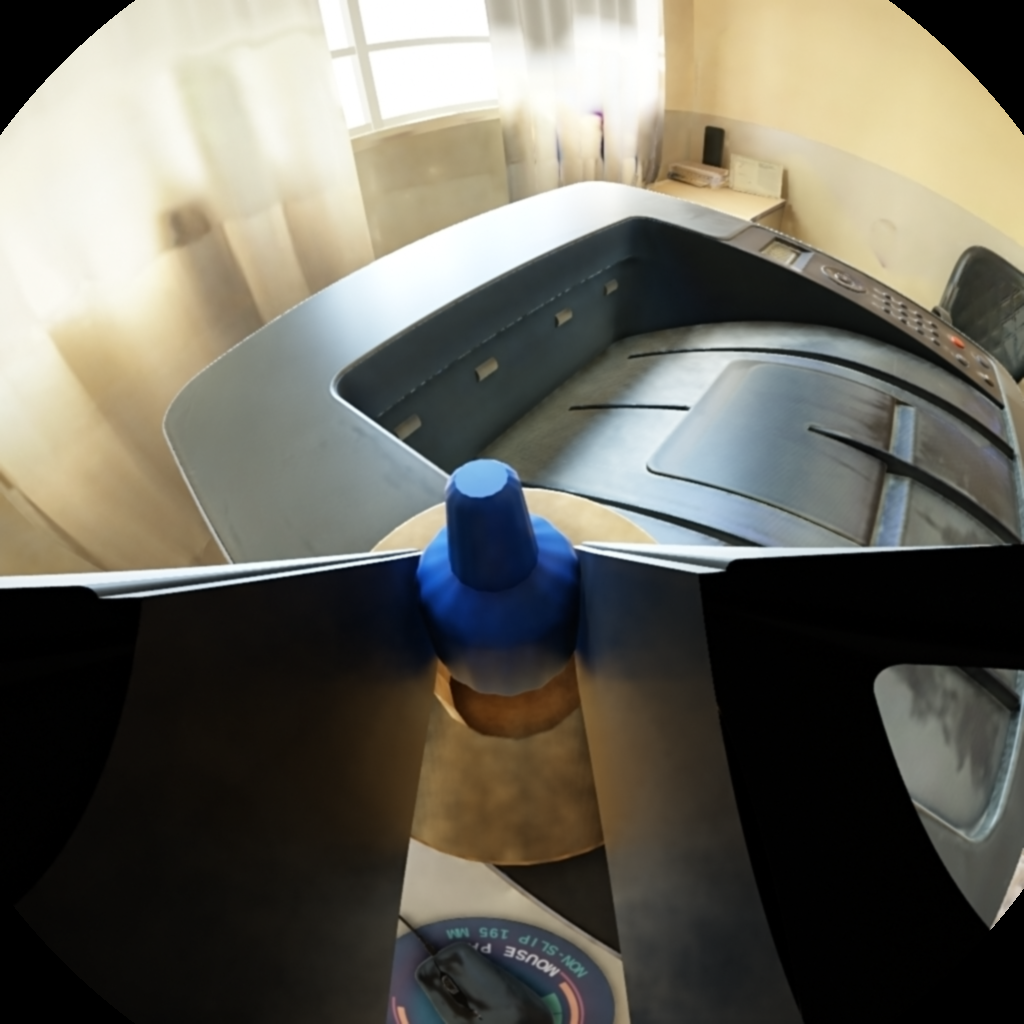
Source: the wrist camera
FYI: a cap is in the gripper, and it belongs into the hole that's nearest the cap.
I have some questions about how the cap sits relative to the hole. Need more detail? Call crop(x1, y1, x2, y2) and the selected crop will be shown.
crop(350, 350, 820, 820)
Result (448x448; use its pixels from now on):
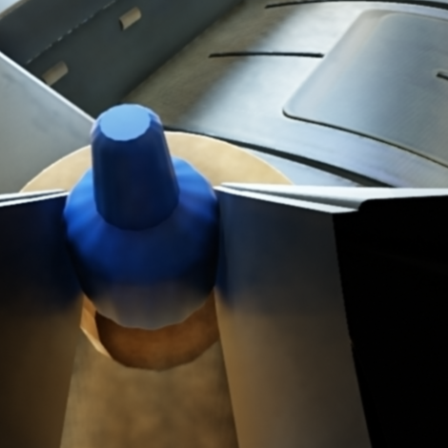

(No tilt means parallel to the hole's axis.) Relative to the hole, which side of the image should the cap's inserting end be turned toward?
Right

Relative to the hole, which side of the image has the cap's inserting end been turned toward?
Left

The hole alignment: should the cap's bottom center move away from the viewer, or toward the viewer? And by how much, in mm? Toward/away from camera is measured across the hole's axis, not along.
toward, 2.3 mm

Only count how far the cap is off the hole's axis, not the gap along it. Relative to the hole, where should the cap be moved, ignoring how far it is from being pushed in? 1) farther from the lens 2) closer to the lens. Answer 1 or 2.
2

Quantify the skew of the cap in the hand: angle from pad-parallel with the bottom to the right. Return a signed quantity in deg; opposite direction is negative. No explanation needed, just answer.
0

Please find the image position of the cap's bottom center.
[148, 262]

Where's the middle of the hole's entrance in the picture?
[152, 290]

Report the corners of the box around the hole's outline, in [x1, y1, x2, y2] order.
[74, 218, 233, 369]

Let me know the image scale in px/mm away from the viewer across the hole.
6.2

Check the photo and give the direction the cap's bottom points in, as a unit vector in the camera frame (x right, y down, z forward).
[0.06, 0.65, 0.76]

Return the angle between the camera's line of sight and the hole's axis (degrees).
17 degrees

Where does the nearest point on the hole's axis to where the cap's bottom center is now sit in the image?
[149, 277]

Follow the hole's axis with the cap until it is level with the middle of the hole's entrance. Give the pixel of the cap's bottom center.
[151, 276]
